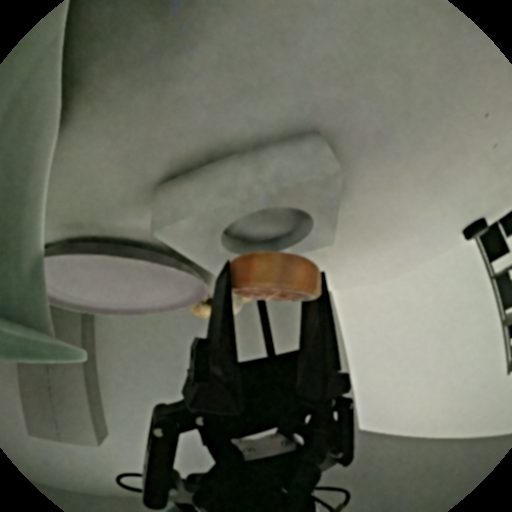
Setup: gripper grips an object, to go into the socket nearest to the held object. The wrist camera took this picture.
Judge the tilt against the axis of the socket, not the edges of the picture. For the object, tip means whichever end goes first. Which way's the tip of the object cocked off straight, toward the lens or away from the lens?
Toward

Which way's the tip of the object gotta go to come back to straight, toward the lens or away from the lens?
Away

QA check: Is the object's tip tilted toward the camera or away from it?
The tip is tilted 3° toward the camera.

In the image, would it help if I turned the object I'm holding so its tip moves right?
No

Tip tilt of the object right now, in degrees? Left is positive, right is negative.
-15°

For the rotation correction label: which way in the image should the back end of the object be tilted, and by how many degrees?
Right, 15°
